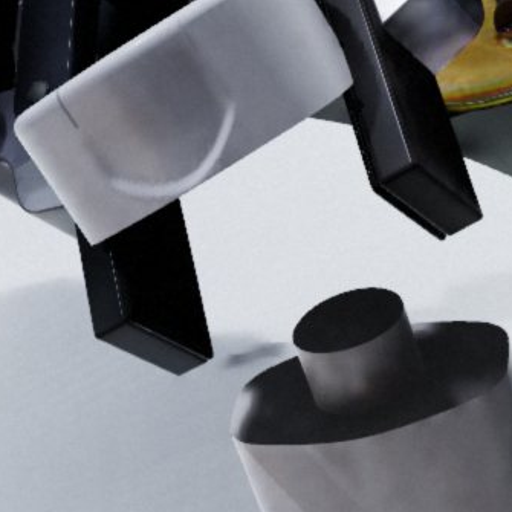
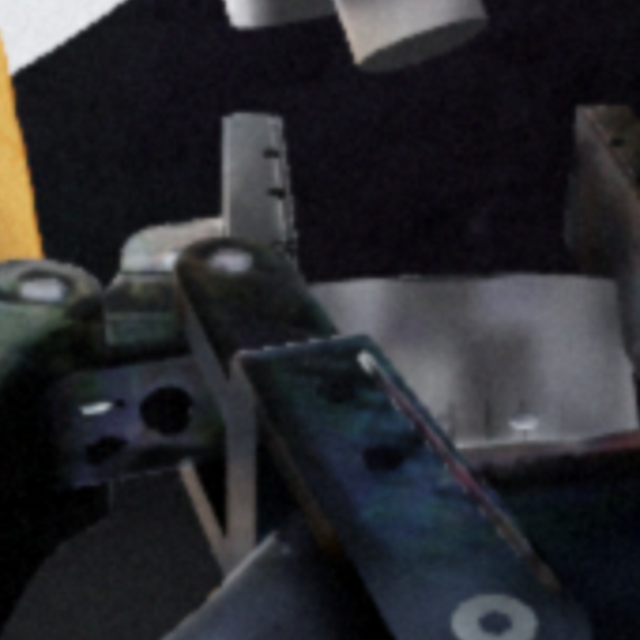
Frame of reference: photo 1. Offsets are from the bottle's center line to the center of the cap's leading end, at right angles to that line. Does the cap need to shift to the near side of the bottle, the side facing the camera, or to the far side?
far
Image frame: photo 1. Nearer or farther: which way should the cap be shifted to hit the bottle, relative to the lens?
Farther
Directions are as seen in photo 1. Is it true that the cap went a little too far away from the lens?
No
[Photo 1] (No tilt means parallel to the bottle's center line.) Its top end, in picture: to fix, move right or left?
right
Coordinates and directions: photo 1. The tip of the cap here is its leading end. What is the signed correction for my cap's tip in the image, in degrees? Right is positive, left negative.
-13°
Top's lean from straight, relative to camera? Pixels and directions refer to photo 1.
17° away from the camera.
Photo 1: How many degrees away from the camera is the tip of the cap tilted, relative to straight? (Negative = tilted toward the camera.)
-17°
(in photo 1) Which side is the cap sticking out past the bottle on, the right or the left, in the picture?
left
